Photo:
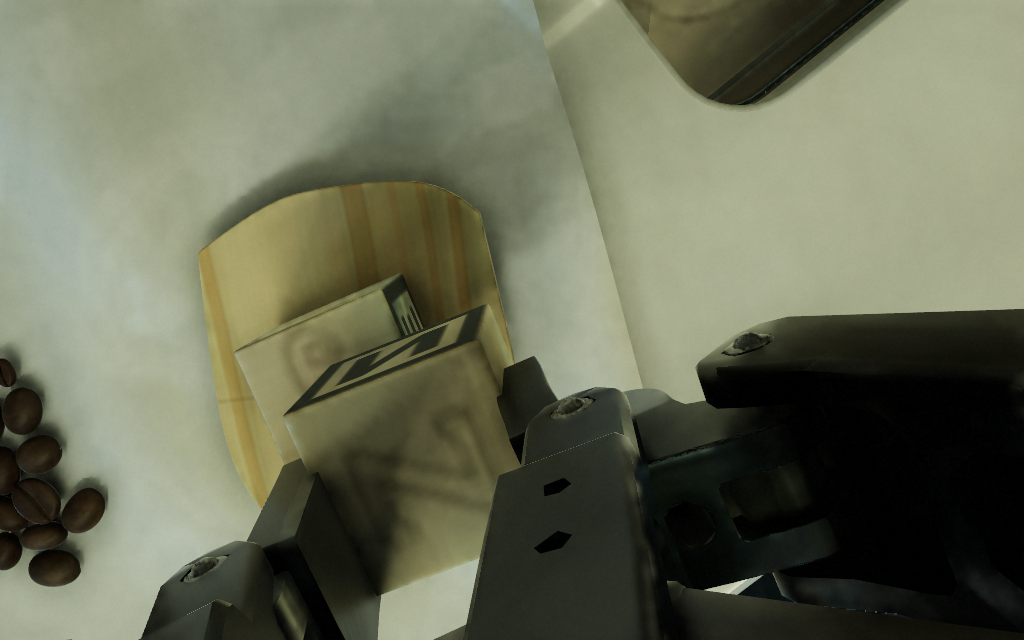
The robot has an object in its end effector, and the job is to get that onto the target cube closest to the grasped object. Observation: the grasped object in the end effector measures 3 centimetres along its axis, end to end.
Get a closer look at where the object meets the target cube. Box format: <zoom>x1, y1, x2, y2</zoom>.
<zoom>140, 30, 750, 640</zoom>
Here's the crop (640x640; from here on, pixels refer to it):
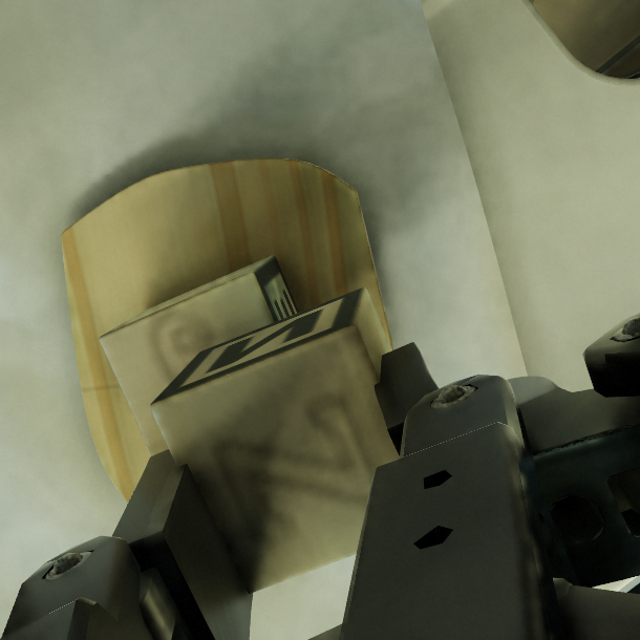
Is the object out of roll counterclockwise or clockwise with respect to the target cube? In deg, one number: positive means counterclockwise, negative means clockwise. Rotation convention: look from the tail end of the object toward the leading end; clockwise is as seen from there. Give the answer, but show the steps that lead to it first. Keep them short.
Across its leading end, its midline runs from (233, 433) to (400, 368)
Matched to the target cube, that would run from (234, 435) to (399, 366)
So it's rolled about 1° clockwise
Answer: -1
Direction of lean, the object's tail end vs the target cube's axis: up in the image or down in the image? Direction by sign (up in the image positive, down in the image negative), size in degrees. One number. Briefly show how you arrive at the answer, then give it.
Leading end at (316, 401)
30 mm back along its center line: (298, 463)
If it were straight, that would be at (299, 454)
The difference has a component of 8.1 px down in the image
At about 7.28 px/mm, that's 8.1 / 7.28 = 1.1 mm
Its tail end leans asin(1.1 / 30) = 2° that way, so its leading end points up in the image
Answer: -2
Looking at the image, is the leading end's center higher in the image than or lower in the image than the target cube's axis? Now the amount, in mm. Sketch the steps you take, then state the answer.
Leading end at (316, 401), target cube at (209, 382)
Gap along the axis ≈ 6.4 mm
Pushed straight on, it lands at (319, 392)
Its miss has a component of 9.5 px down in the image
Scale that way ≈ 5.74 px/mm
Offset = 9.5 / 5.74 = 1.7 mm
Answer: 1.7 mm lower
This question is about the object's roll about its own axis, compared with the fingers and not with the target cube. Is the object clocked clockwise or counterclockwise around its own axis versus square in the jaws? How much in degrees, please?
1° clockwise
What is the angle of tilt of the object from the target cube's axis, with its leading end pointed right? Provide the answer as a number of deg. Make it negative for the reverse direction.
0
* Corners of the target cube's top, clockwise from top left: (93, 338), (252, 269), (323, 427), (166, 492)
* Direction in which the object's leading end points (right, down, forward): [0.00, -0.17, 0.98]
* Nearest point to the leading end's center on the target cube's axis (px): (201, 391)
